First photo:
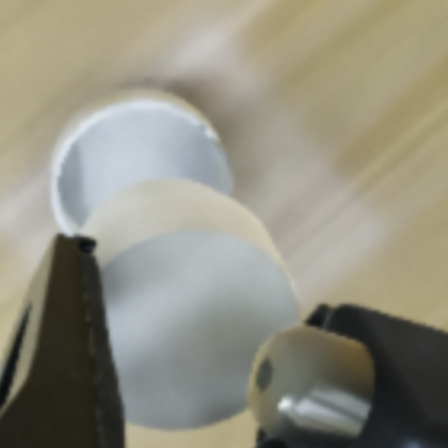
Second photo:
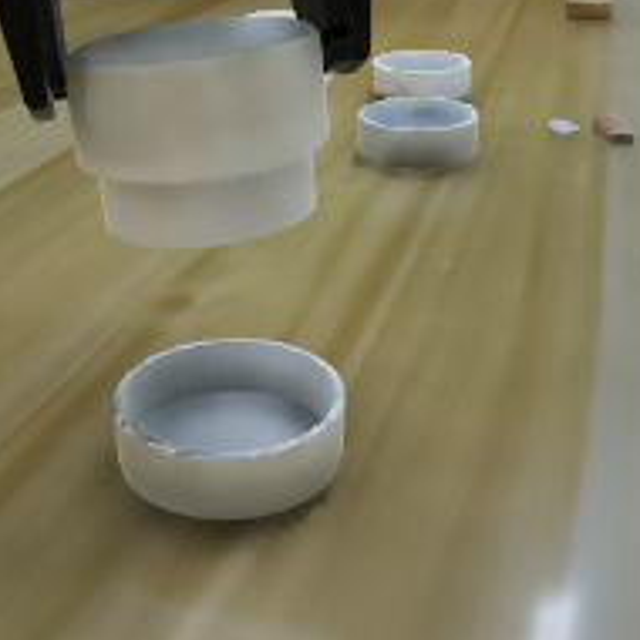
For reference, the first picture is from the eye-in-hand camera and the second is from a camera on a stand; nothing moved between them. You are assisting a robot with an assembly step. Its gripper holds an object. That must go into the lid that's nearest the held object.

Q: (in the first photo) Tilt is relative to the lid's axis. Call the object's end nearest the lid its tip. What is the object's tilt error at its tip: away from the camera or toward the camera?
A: The tip is off by 5° toward the camera.
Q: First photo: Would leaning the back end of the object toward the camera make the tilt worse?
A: No
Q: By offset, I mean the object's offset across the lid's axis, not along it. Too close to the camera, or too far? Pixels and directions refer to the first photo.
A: Too far.
